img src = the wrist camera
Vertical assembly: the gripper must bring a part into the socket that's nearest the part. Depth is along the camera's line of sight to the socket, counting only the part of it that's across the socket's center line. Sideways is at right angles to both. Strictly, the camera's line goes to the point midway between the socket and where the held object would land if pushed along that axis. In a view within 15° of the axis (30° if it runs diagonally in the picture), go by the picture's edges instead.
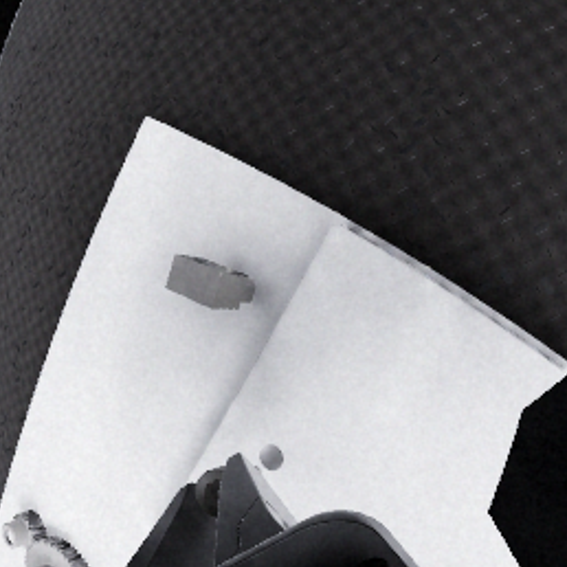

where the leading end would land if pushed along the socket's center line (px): (274, 466)
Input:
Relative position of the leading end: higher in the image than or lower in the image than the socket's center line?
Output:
lower
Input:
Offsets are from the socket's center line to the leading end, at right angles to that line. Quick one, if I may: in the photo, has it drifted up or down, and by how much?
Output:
Down, 3 mm
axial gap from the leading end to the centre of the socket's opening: 15 mm
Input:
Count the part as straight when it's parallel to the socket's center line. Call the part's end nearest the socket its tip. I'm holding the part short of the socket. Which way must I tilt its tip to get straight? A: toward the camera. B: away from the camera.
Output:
A
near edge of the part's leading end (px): (263, 472)
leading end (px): (251, 477)
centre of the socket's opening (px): (270, 457)
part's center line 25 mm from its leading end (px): (221, 491)
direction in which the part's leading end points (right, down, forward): [0.35, 0.12, 0.93]
